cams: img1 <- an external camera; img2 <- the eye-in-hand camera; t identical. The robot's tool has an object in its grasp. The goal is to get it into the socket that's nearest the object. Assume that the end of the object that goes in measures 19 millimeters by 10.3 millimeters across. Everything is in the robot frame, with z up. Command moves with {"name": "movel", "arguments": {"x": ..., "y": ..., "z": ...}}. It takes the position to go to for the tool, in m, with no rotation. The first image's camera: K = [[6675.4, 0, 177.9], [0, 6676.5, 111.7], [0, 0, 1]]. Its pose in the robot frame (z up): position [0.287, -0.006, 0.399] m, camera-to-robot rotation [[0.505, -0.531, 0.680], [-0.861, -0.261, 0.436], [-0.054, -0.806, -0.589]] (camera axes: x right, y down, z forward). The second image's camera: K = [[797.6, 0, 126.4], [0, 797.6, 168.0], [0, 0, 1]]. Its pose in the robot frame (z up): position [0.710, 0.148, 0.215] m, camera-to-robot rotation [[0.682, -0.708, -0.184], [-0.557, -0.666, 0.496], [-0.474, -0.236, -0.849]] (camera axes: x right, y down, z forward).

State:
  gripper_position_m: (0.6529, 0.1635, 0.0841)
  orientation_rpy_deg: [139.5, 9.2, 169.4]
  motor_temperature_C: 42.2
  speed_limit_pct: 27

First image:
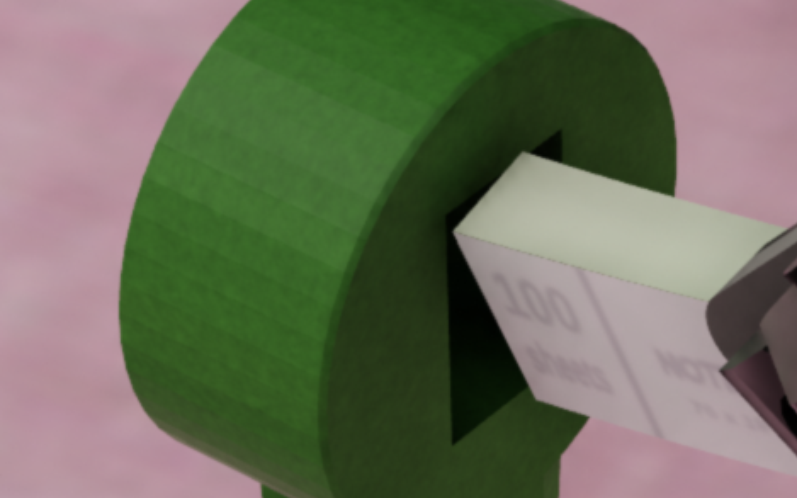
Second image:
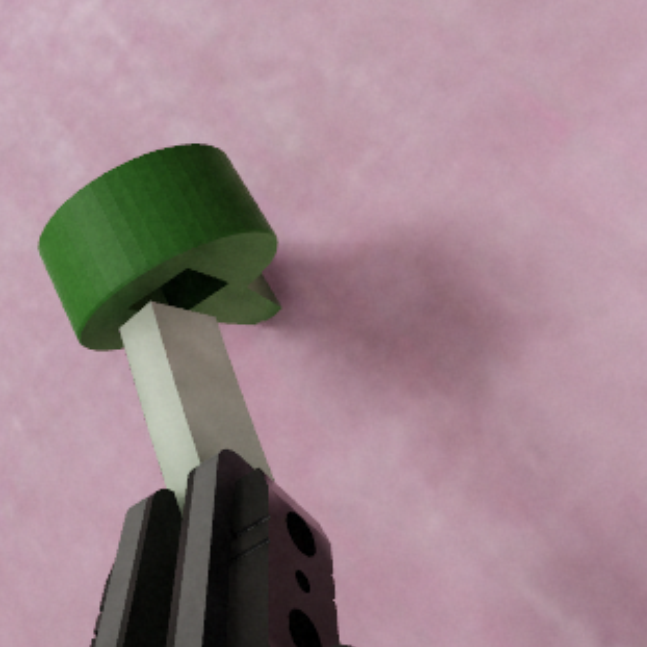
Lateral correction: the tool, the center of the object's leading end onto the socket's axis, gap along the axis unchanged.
{"name": "movel", "arguments": {"x": 0.6561, "y": 0.1629, "z": 0.0785}}
